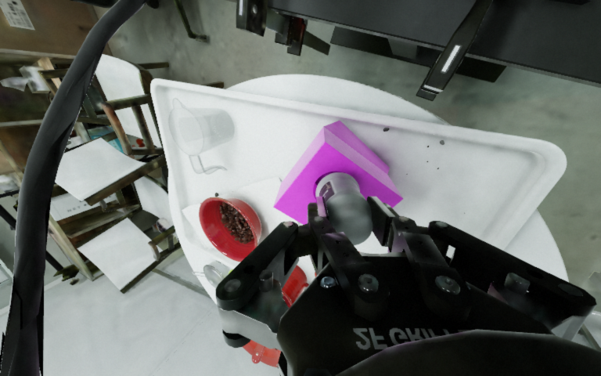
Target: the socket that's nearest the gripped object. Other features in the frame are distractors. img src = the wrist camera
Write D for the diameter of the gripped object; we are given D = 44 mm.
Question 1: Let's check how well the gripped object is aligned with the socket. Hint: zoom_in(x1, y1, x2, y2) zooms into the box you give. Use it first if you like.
zoom_in(230, 130, 400, 300)
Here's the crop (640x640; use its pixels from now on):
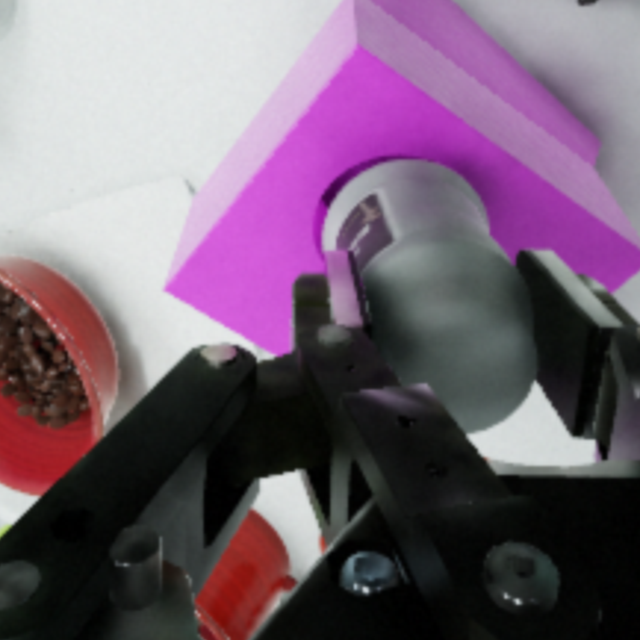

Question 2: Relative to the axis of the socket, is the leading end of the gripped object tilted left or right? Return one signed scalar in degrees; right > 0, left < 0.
-5

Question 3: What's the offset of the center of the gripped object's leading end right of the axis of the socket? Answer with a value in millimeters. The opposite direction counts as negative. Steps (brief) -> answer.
Leading end at (404, 236), socket at (394, 229)
Gap along the axis ≈ 12.7 mm
Pushed straight in, it lands at (400, 213)
Its miss has a component of 7.8 px right
Scale that way ≈ 3.55 px/mm
Offset = 7.8 / 3.55 = 2.2 mm
So: +2.2

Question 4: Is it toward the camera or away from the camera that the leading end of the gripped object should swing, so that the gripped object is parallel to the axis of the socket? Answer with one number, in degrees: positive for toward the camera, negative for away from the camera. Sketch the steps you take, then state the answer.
If it were straight, the gripped object would be seen about 32° from end-on
It's seen about 23° from end-on
Its tail end leans 32 - 23 = 9° toward the camera, so its leading end points away from the camera
So: +9

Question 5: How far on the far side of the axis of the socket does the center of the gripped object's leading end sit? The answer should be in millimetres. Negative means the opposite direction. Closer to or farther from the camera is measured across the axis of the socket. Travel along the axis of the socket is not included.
-5.0

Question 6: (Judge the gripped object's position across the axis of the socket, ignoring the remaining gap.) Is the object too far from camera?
No
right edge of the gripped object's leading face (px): (486, 222)
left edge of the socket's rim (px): (313, 240)
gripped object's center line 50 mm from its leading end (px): (441, 324)
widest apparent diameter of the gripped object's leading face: 166 px
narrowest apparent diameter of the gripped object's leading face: 150 px
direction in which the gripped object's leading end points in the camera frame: [0.02, -0.34, 0.94]
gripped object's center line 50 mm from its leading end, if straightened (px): (423, 360)
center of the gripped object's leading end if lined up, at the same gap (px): (398, 253)
